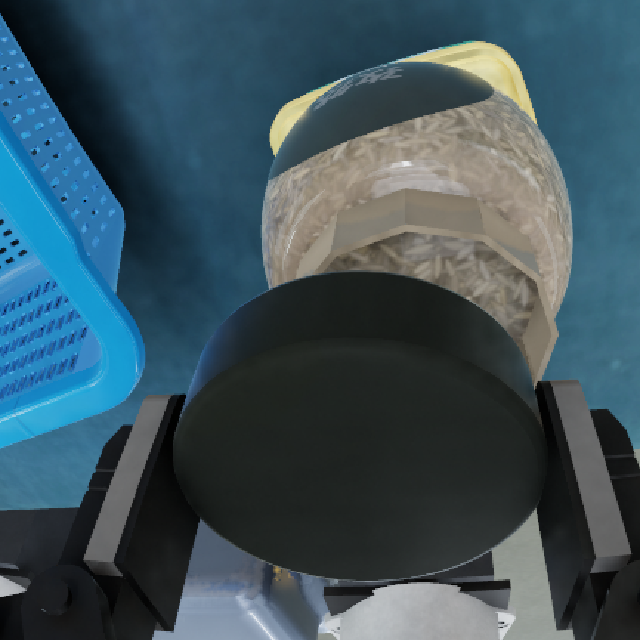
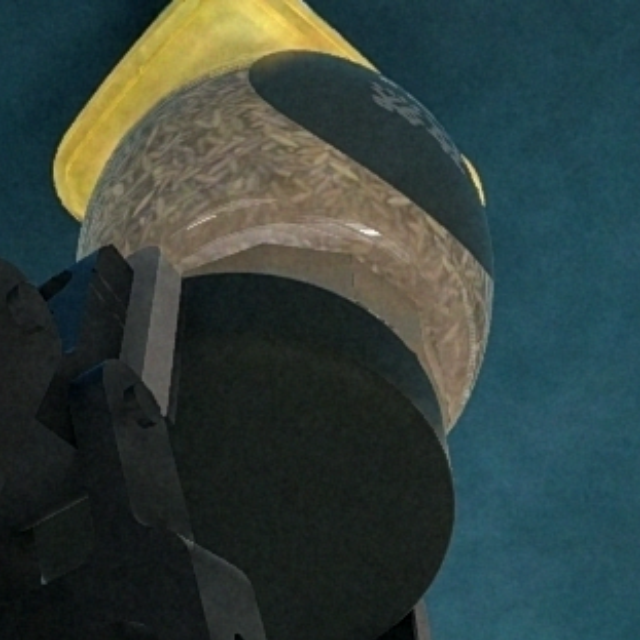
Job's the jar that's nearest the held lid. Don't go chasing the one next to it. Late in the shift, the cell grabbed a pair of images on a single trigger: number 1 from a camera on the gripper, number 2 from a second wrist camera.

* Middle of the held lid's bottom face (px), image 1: (362, 409)
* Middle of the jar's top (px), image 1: (422, 346)
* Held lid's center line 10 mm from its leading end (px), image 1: (361, 450)
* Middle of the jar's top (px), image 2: (282, 435)
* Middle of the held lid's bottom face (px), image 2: (238, 447)
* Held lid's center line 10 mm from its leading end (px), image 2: (236, 486)
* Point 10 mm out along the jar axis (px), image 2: (282, 469)
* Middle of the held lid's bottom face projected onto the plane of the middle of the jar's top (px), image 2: (241, 389)
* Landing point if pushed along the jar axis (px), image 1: (366, 352)
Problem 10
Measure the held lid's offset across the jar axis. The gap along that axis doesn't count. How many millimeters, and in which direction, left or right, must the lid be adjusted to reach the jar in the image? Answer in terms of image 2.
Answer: 7.2 mm, right
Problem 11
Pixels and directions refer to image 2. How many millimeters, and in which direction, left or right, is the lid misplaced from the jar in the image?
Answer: 7.2 mm, left
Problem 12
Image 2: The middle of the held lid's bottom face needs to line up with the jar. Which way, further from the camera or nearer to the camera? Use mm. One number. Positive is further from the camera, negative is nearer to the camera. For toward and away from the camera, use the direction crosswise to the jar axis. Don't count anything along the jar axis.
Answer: +9.0
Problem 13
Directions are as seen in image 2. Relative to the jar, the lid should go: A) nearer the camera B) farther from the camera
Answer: B
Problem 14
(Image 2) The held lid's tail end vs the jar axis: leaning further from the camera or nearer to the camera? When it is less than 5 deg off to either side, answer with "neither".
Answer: neither
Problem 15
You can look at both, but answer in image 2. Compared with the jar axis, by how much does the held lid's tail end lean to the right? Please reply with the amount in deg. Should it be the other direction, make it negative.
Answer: 0
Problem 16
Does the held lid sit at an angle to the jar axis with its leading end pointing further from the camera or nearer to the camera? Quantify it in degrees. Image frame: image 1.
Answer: 0 deg
